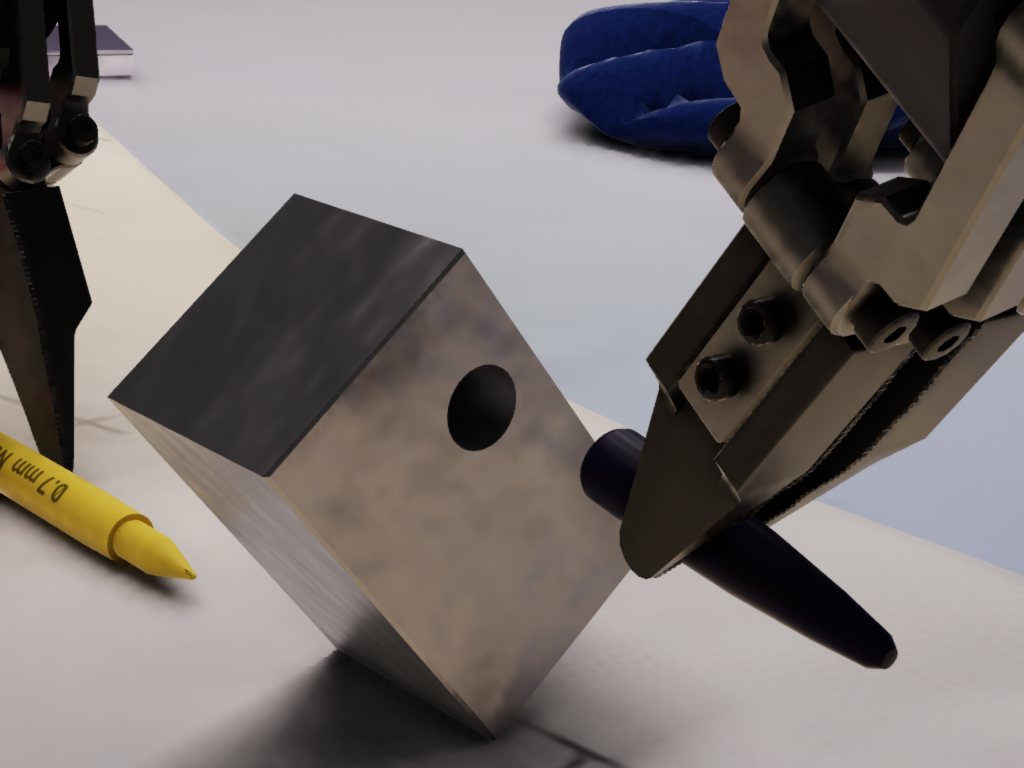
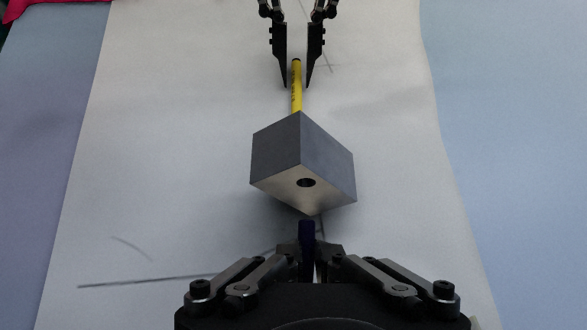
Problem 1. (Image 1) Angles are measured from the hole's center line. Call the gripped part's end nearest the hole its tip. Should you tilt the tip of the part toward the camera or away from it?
away
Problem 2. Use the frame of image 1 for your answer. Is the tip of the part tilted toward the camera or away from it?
toward
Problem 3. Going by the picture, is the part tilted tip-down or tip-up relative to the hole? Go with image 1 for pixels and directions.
tip-up
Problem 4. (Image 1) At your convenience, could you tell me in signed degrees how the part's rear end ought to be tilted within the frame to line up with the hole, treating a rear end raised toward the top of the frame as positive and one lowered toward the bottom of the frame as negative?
+10°
